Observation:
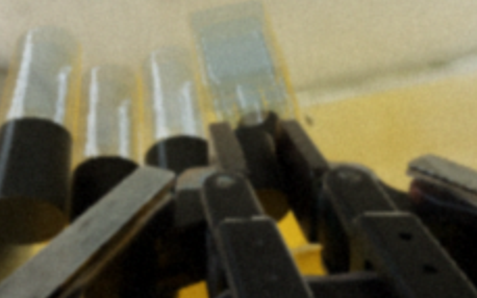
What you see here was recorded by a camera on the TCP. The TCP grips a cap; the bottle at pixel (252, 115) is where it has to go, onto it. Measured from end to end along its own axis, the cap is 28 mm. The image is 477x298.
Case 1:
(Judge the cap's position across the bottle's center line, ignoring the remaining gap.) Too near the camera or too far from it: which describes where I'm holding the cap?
Too near the camera.
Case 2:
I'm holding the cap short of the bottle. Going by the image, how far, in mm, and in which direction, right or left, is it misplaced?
5 mm, left
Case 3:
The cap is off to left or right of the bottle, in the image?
Left
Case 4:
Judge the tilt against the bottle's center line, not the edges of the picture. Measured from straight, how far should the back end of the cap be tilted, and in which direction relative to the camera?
7°, away from the camera
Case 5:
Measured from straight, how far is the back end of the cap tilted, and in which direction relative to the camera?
7°, toward the camera
